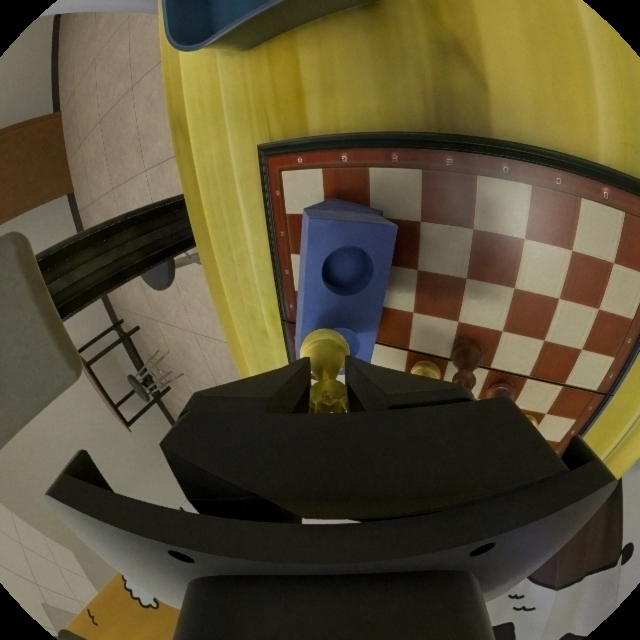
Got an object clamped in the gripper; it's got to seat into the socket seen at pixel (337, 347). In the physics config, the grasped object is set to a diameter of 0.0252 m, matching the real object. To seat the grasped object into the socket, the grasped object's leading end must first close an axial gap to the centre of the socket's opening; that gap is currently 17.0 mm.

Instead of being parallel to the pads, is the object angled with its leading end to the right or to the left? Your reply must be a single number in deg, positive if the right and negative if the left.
-3
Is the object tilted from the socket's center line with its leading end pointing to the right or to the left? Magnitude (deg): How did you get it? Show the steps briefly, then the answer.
Leading end at (324, 346)
30 mm back along its center line: (327, 387)
If it were straight, that would be at (334, 384)
The difference has a component of 7.1 px to the left
At about 2.26 px/mm, that's 7.1 / 2.26 = 3.1 mm
Its back end leans asin(3.1 / 30) = 6° that way, so its leading end points to the right
Answer: 6 deg right
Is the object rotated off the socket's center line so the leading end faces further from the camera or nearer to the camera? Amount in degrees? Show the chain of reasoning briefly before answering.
Leading end at (324, 346)
30 mm back along its center line: (327, 387)
If it were straight, that would be at (334, 384)
The difference has a component of 0.9 px further from the camera
At about 1.6 px/mm, that's 0.9 / 1.6 = 0.6 mm
Its back end leans asin(0.6 / 30) = 1° that way, so its leading end points nearer to the camera
Answer: 1 deg nearer
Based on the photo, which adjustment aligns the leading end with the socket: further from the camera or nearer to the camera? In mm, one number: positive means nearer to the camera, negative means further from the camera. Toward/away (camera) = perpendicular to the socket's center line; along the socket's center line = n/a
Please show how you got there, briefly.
Leading end at (324, 346), socket at (337, 347)
Gap along the axis ≈ 17.0 mm
Pushed straight in, it lands at (319, 329)
Its miss has a component of 23.0 px nearer to the camera
Scale that way ≈ 1.38 px/mm
Offset = 23.0 / 1.38 = 16.7 mm
Answer: -16.7
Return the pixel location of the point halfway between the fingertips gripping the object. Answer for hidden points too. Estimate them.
(327, 368)
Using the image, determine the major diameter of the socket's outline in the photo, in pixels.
47
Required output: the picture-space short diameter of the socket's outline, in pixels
37
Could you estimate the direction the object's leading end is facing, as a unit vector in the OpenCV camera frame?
[-0.04, -0.54, 0.84]
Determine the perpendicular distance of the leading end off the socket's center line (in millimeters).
18.0
